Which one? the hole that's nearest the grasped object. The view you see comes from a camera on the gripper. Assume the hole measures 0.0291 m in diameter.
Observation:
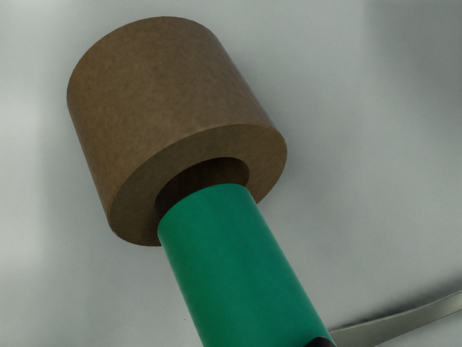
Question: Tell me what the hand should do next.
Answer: Move the grasped object 2.5 mm right and 2.1 mm toward the camera. Then guide it straight in.
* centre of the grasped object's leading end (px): [204, 215]
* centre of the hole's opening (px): [203, 192]
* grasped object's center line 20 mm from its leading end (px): [234, 276]
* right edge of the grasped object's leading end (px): [249, 192]
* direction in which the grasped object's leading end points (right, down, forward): [-0.42, -0.75, 0.51]
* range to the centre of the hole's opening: 13.5 cm
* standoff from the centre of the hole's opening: 5.6 mm
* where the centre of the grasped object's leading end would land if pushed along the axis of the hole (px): [197, 199]
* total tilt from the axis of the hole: 0°
